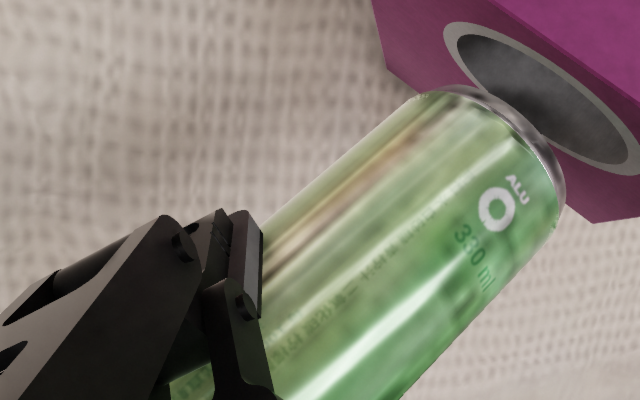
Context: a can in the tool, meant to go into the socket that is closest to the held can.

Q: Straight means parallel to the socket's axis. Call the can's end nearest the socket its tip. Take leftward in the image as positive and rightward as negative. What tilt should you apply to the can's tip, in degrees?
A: 6.2°

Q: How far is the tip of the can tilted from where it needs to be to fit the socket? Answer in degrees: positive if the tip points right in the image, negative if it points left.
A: +6.2°

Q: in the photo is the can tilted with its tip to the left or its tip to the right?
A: right

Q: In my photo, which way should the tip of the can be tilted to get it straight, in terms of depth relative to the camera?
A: Toward the camera

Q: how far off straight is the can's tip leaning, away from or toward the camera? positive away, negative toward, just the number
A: +22.9°
